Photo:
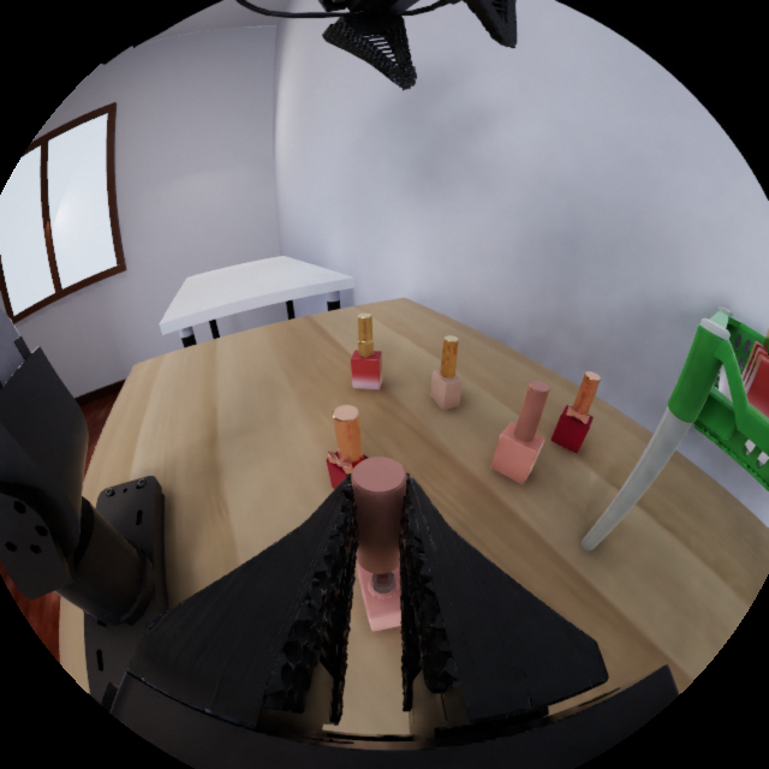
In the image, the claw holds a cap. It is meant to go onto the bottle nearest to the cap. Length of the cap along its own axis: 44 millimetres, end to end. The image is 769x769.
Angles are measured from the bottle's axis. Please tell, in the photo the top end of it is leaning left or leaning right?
right
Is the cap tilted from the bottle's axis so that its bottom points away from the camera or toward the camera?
Toward
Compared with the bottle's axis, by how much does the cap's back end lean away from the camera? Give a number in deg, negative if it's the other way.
+6
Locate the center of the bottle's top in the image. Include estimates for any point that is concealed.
x=382, y=577
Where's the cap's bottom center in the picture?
x=379, y=554
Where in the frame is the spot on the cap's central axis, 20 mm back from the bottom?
x=379, y=524
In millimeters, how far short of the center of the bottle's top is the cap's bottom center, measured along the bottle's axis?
28 mm
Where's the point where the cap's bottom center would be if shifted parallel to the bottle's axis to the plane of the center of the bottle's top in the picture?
x=381, y=578
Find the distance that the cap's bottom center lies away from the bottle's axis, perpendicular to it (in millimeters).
1
